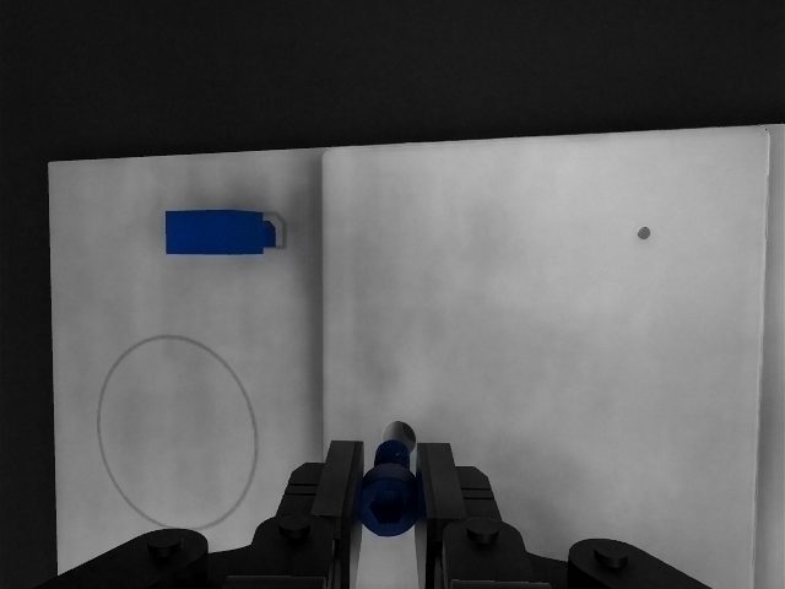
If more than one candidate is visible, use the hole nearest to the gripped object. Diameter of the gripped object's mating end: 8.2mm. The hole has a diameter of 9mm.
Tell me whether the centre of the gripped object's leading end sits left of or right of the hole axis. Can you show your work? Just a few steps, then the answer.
Leading end at (392, 455), hole at (398, 438)
Gap along the axis ≈ 14.4 mm
Pushed straight in, it lands at (414, 441)
Its miss has a component of 15.7 px right
Scale that way ≈ 3.64 px/mm
Offset = 15.7 / 3.64 = 4.3 mm
Answer: Right
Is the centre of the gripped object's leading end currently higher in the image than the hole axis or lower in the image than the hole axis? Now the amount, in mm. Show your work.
Leading end at (392, 455), hole at (398, 438)
Gap along the axis ≈ 14.4 mm
Pushed straight in, it lands at (414, 441)
Its miss has a component of 1.0 px down in the image
Scale that way ≈ 3.84 px/mm
Offset = 1.0 / 3.84 = 0.3 mm
Answer: 0.3 mm lower
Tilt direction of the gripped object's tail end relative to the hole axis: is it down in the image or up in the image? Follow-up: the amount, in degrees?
6° down
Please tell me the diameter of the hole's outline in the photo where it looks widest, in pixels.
35
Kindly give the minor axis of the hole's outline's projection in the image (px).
31
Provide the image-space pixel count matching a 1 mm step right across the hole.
3.6
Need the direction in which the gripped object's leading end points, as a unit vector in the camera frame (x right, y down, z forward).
[0.03, -0.16, 0.99]
